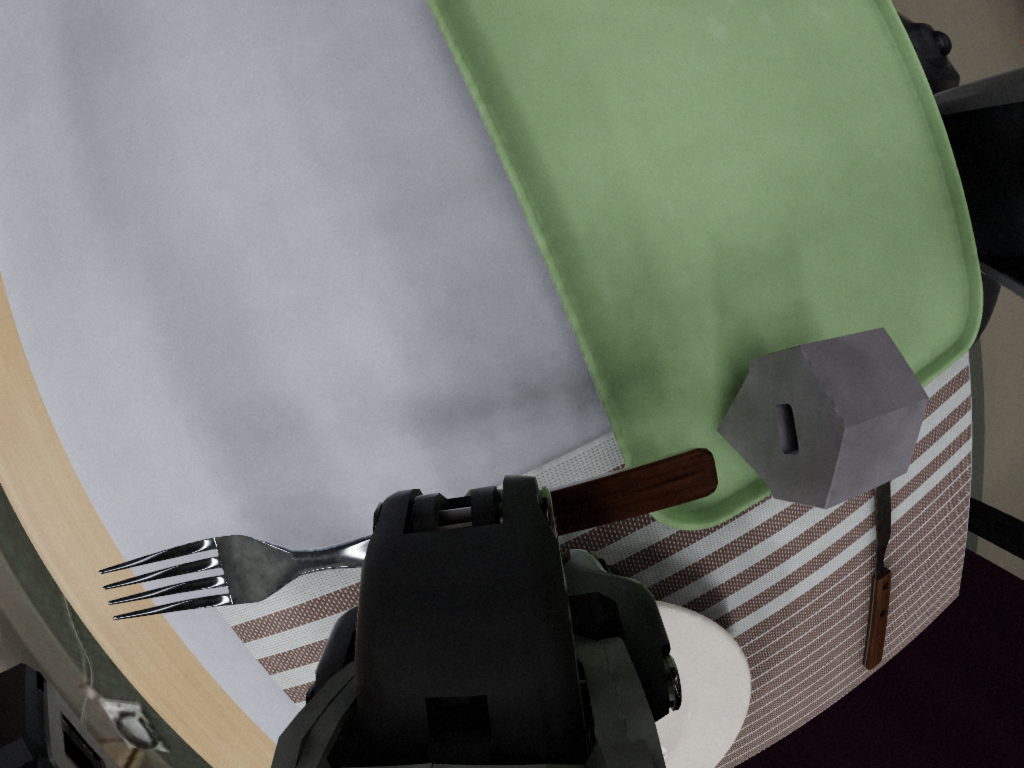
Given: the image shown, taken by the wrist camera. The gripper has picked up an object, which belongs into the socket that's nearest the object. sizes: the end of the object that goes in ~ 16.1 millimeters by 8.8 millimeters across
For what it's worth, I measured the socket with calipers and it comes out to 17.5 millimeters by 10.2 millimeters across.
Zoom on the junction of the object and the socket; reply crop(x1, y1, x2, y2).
crop(530, 310, 860, 640)
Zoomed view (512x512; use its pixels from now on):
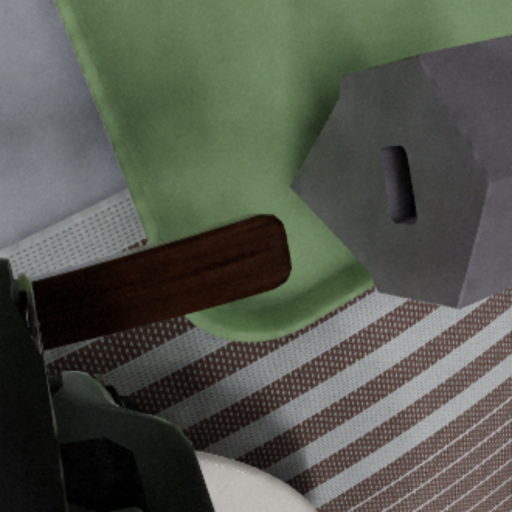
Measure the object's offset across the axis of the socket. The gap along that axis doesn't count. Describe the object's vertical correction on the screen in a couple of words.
Move it up
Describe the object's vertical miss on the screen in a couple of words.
Too far down
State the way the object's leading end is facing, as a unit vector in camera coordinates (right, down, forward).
[0.97, -0.21, 0.10]
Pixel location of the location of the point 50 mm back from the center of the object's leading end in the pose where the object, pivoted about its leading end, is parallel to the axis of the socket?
(54, 303)
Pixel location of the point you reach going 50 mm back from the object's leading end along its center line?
(55, 308)
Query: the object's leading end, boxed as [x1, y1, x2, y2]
[266, 213, 296, 277]
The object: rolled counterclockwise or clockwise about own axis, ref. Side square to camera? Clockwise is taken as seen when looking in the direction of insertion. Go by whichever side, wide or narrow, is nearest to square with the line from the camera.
clockwise
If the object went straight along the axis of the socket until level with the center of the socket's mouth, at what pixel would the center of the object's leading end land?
(391, 212)
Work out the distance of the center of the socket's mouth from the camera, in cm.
17.7 cm
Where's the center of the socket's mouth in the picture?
(398, 185)
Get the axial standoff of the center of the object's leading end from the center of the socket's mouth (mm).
29.6 mm
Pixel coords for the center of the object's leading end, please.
(281, 244)
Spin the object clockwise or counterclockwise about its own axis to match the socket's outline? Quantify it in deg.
counterclockwise, 0.2°
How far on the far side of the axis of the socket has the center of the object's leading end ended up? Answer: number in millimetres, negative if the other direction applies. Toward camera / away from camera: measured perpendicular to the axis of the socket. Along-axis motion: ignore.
5.5
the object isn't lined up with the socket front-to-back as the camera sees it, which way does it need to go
forward, toward the camera
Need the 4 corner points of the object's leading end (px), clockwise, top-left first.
(266, 213), (284, 214), (296, 277), (278, 273)
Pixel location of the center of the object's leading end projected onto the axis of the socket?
(286, 217)
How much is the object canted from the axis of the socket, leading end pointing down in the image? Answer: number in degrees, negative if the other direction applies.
-1.2
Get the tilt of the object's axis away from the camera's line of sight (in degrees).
64.3°
